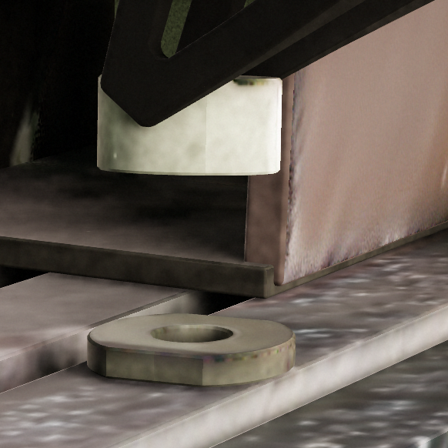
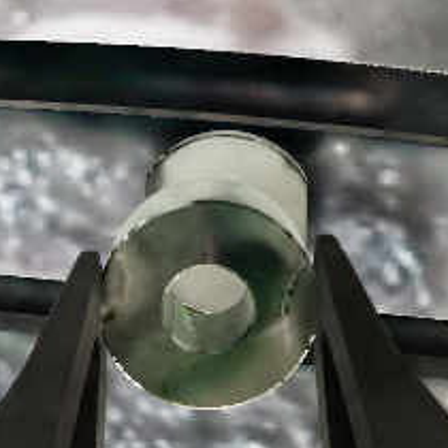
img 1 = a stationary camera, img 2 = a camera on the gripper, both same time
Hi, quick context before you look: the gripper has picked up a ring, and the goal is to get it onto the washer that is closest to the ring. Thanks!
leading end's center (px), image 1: (188, 170)
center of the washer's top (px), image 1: (191, 333)
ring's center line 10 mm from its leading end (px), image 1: (189, 124)
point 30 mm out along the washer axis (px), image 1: (190, 200)
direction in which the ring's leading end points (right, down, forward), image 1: [-0.02, 1.00, 0.09]
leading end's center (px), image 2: (208, 275)
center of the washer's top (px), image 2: (225, 228)
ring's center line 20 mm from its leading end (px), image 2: (208, 309)
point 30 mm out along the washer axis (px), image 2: (213, 267)
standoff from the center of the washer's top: 36.7 mm
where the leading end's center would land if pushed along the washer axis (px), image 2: (224, 226)
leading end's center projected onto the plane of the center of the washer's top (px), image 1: (189, 333)
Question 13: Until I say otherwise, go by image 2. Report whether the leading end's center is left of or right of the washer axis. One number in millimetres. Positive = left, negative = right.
0.4
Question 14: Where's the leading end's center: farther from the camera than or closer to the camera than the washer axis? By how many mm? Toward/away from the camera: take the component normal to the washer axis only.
closer, 0.3 mm
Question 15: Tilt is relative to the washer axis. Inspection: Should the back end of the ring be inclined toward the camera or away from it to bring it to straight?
The back end should be inclined 3° away from the camera.
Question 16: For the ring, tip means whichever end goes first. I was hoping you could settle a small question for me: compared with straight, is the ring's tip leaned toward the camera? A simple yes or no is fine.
No
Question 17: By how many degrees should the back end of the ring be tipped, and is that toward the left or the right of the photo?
5°, toward the left.
